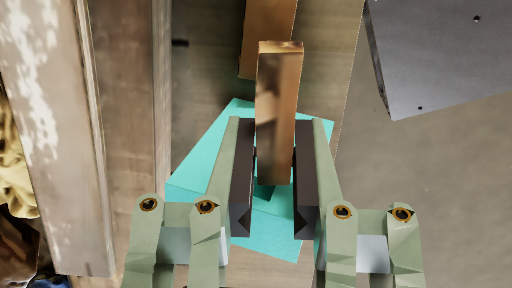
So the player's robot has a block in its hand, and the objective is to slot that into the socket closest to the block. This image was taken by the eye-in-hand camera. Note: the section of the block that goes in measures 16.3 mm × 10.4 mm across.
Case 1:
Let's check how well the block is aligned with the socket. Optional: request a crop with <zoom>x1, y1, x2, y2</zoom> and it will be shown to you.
<zoom>180, 60, 360, 240</zoom>
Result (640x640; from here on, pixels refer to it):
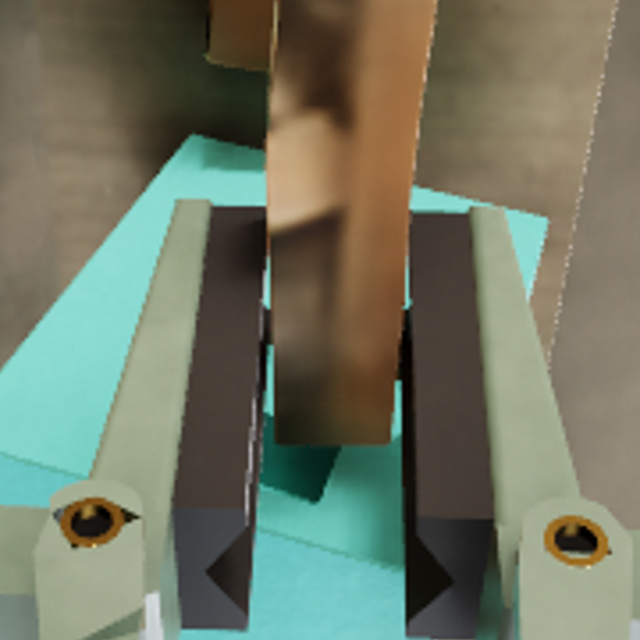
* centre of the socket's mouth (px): (258, 447)
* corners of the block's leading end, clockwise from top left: (275, 393), (389, 396), (391, 451), (272, 447)
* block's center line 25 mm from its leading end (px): (337, 286)
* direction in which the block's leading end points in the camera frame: [0.00, 0.75, 0.67]
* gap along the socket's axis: 5.8 mm
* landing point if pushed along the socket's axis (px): (326, 453)
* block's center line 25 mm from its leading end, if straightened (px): (356, 272)
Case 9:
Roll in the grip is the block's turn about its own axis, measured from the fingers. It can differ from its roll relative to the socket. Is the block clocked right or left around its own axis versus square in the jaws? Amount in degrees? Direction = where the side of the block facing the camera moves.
1 deg right
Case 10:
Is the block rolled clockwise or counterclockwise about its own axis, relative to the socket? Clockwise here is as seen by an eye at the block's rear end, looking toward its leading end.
counterclockwise
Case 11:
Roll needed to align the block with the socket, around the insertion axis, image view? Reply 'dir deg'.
cw 15
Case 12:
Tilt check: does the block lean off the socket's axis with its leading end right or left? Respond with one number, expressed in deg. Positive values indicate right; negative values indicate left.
5
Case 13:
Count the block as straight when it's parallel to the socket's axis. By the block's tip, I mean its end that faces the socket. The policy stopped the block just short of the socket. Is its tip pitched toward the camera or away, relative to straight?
Its tip is pitched away from the camera.
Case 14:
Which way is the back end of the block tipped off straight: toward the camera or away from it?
The back end is tipped toward the camera.
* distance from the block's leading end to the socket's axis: 9.7 mm
